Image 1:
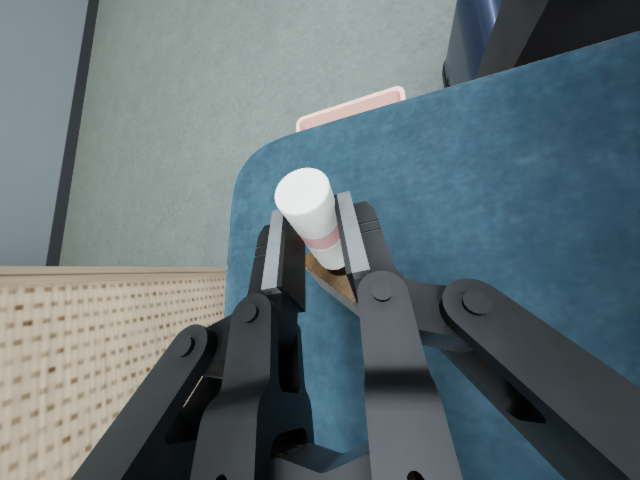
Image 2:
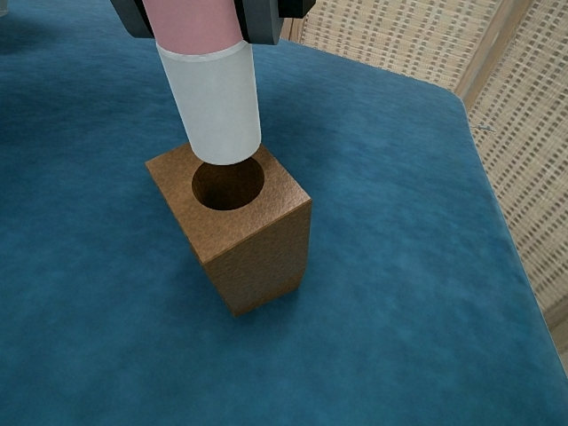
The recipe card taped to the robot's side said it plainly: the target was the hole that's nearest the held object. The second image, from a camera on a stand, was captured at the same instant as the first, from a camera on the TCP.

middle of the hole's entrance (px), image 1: (340, 258)
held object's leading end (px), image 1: (334, 254)
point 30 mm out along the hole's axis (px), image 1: (330, 234)
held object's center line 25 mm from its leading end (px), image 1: (324, 235)
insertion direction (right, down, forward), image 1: [0.26, 0.49, 0.83]
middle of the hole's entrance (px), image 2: (228, 179)
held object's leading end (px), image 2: (227, 142)
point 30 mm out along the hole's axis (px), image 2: (205, 102)
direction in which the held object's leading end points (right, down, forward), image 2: [0.02, 0.59, 0.81]
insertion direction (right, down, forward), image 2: [0.03, 0.52, 0.85]
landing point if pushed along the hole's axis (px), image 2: (234, 172)
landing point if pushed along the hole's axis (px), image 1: (338, 263)
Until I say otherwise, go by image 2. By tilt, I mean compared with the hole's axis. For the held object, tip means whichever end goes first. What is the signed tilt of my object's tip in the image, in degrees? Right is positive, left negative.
-2°
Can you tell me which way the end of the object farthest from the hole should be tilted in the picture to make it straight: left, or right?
Left
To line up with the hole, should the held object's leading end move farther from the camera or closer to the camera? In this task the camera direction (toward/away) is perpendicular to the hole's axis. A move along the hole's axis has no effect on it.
closer
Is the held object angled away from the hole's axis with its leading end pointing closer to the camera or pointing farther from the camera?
closer
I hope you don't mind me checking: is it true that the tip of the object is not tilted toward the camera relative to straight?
No
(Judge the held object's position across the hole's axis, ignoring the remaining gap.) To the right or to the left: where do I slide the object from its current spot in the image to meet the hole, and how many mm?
To the left, 2.7 mm
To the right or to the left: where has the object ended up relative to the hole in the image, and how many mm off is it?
To the right, 2.7 mm
